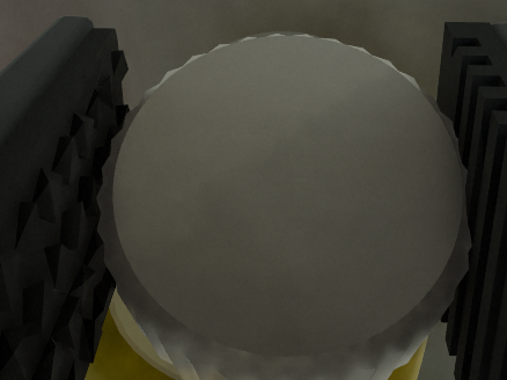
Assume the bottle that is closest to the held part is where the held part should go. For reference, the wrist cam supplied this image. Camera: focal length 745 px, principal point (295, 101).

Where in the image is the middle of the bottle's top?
(289, 120)

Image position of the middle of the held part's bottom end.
(286, 245)

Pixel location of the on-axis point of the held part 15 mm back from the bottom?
(288, 178)

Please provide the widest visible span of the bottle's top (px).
231 px

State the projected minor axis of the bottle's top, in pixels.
194 px

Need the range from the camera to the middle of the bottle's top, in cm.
8.2 cm

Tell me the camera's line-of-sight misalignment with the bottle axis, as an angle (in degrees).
33°

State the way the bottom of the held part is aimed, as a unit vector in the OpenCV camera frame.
[-0.02, 0.51, 0.86]

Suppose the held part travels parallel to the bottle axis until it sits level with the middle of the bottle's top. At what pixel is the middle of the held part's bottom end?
(284, 255)

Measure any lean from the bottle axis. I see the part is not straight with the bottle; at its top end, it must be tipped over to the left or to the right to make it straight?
It must be tipped to the right.

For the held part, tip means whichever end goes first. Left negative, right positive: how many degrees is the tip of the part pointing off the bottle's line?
3°

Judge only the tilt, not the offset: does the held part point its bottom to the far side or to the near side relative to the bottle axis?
far side

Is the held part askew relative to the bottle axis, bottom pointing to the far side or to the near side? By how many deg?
far side, 3°

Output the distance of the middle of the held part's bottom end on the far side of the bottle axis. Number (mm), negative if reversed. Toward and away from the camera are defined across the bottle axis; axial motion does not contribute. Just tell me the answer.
-15

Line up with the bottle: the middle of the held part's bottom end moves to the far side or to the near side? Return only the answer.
far side

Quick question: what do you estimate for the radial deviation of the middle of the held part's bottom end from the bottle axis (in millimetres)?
16 mm
